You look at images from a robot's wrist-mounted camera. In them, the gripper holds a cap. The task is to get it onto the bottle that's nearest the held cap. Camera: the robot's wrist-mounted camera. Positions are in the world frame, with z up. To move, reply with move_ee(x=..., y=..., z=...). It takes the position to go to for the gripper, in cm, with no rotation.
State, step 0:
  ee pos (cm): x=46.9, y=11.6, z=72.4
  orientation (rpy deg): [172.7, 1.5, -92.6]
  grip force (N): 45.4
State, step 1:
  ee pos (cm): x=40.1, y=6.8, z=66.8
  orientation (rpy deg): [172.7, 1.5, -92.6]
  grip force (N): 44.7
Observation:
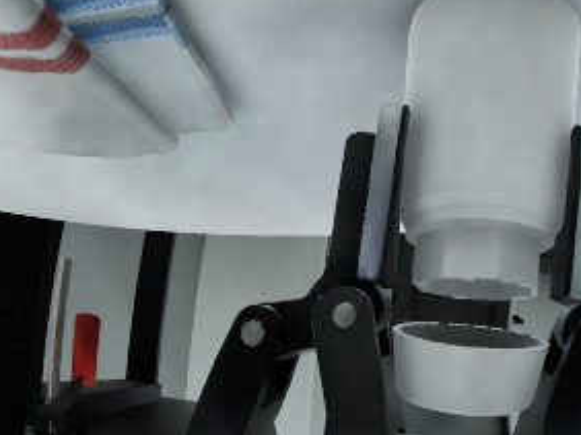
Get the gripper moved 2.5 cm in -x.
move_ee(x=37.6, y=6.8, z=66.8)

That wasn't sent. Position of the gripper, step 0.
x=46.9, y=11.6, z=72.4
